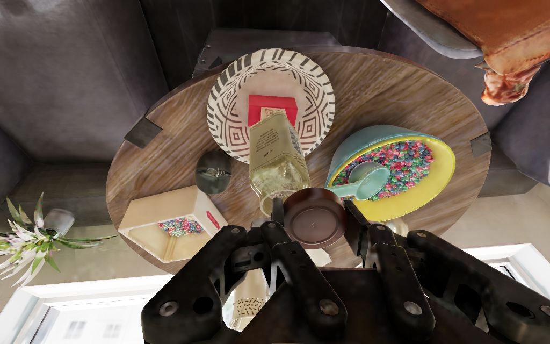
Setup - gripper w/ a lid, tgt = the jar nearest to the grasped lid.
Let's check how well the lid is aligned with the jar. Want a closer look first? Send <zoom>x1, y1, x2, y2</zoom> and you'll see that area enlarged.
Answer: <zoom>220, 100, 380, 260</zoom>
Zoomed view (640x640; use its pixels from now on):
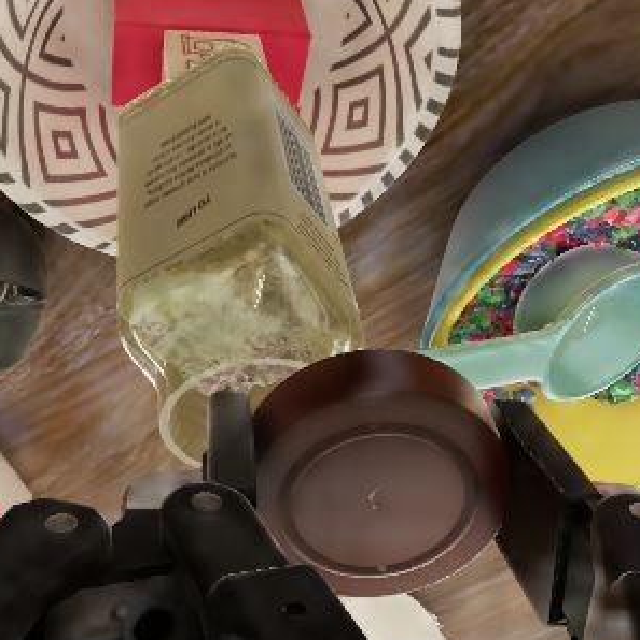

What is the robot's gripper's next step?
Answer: Tilt the lid's rear end 15° away from the viewer, pivoting on its leading end. Move the lid 19.4 mm to the left and 10.9 mm away from the viewer. Then guide it straight on.

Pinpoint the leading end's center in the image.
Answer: (366, 454)

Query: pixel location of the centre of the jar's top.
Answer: (254, 420)

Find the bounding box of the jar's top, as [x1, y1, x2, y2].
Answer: [159, 357, 350, 475]

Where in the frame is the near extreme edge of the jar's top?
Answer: (240, 359)

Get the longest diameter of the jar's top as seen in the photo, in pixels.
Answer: 192 px

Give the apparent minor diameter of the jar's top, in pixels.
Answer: 116 px

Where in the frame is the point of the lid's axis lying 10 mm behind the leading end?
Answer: (375, 494)

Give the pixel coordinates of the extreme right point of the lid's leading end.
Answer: (496, 435)

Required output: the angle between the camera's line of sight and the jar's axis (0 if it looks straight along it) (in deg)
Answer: 53°

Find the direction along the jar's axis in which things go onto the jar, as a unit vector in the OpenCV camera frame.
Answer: [-0.08, -0.70, 0.71]

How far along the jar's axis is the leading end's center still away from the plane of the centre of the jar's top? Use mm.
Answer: 19.5 mm

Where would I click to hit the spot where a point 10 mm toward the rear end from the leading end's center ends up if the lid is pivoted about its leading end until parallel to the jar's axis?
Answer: (377, 503)

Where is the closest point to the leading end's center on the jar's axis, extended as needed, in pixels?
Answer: (265, 505)

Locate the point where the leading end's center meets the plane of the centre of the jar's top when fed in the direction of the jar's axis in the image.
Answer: (347, 370)
